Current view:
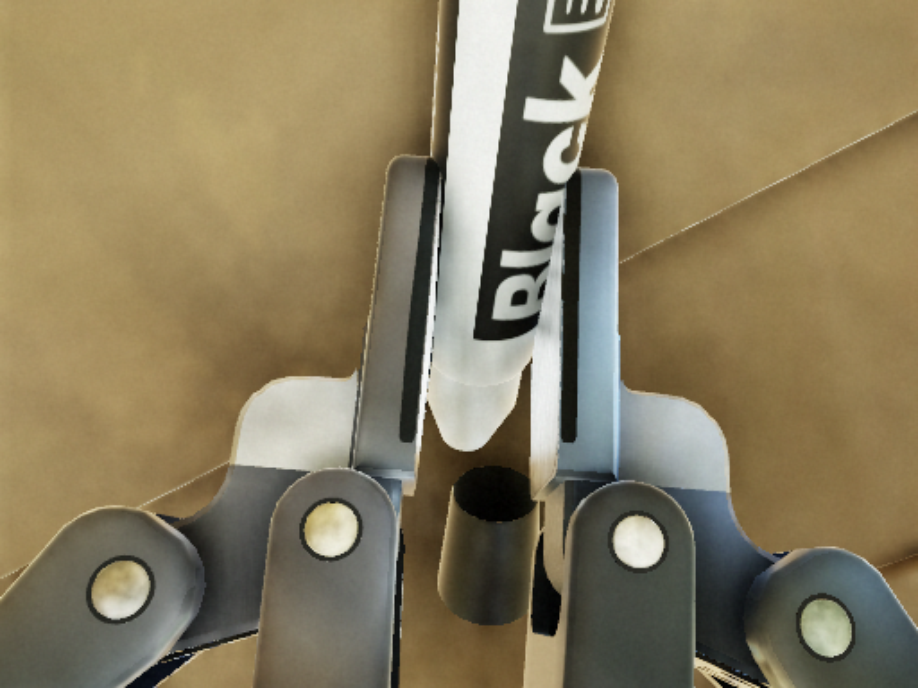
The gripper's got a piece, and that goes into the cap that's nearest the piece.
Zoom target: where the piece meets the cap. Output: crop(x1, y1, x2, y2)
crop(250, 100, 690, 540)
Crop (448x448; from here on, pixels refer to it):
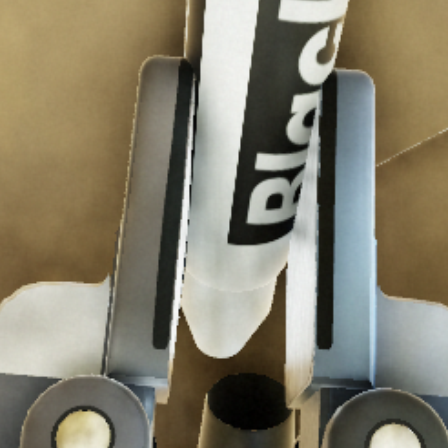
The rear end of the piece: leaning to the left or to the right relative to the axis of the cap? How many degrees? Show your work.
Leading end at (219, 338)
50 mm back along its center line: (257, 62)
If it were straight, that would be at (236, 26)
The difference has a component of 24.9 px to the right
At about 8.02 px/mm, that's 24.9 / 8.02 = 3.1 mm
Its rear end leans asin(3.1 / 50) = 4° that way, so its leading end points to the left
=> 4 degrees right
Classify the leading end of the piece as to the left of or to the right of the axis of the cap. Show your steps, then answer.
Leading end at (219, 338), cap at (250, 401)
Gap along the axis ≈ 12.7 mm
Pushed straight in, it lands at (216, 399)
Its miss has a component of 34.2 px to the left
Scale that way ≈ 5.83 px/mm
Offset = 34.2 / 5.83 = 5.9 mm
=> left
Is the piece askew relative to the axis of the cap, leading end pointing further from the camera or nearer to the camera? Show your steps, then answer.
If it were straight, the piece would be seen about 54° from end-on
It's seen about 41° from end-on
Its rear end leans 54 - 41 = 13° nearer to the camera, so its leading end points further from the camera
=> further
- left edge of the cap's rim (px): (207, 398)
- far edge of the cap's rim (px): (251, 374)
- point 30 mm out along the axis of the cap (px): (262, 248)
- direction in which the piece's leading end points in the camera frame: [-0.09, 0.73, 0.68]
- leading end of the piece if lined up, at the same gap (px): (255, 340)
